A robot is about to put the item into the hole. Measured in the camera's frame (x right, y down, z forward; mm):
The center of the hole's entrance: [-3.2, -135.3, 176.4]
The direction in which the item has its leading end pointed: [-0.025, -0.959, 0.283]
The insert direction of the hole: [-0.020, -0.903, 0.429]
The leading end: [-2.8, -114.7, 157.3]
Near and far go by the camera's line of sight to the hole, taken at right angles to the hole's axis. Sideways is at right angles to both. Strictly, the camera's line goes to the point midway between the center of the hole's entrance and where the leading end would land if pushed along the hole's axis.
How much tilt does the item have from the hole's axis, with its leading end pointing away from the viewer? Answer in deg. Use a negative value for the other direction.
-9

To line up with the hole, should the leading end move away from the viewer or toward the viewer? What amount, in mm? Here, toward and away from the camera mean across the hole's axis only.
away, 8.3 mm

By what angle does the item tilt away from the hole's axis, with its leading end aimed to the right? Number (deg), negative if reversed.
0

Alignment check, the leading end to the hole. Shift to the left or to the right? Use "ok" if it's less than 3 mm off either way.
ok
